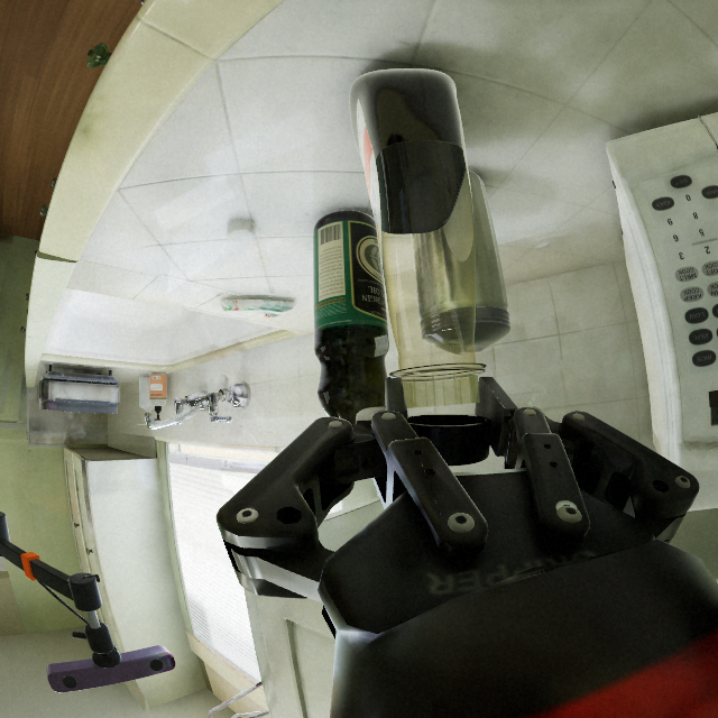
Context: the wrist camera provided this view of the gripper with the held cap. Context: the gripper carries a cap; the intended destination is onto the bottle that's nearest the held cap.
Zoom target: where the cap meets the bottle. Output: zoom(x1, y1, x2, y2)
zoom(360, 350, 500, 490)
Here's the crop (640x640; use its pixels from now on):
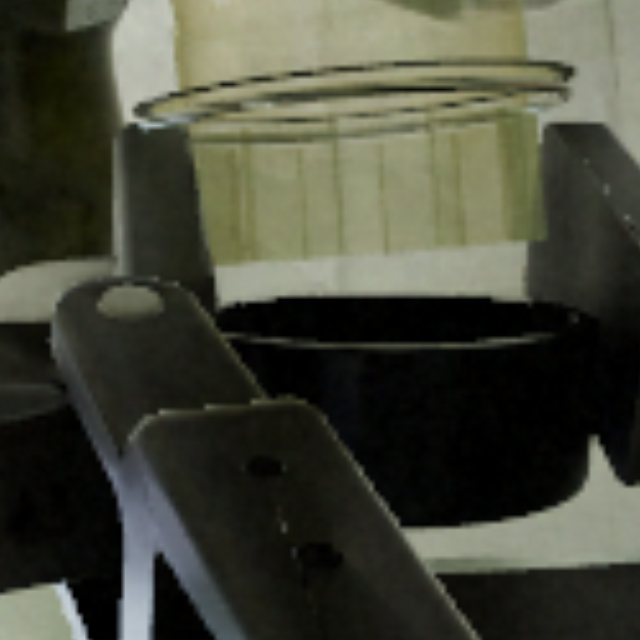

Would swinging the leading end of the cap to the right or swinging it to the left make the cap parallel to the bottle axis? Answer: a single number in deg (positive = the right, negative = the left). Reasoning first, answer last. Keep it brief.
Leading end at (387, 315)
10 mm back along its center line: (385, 419)
If it were straight, that would be at (394, 420)
The difference has a component of 9.1 px to the left
At about 10.49 px/mm, that's 9.1 / 10.49 = 0.9 mm
Its tail end leans asin(0.9 / 10) = 5° that way, so its leading end points to the right
So: -5

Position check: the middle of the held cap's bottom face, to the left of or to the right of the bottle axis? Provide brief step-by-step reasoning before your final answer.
Leading end at (387, 315), bottle at (366, 255)
Gap along the axis ≈ 5.9 mm
Pushed straight on, it lands at (383, 253)
Its miss has a component of 16.8 px to the right
Scale that way ≈ 10.39 px/mm
Offset = 16.8 / 10.39 = 1.6 mm
So: Right

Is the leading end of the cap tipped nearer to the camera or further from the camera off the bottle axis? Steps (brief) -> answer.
If it were straight, the cap would be seen about 91° from end-on
It's seen about 97° from end-on
Its tail end leans 97 - 91 = 6° further from the camera, so its leading end points nearer to the camera
So: Nearer

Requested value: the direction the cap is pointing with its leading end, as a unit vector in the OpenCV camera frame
[0.00, -1.00, 0.04]
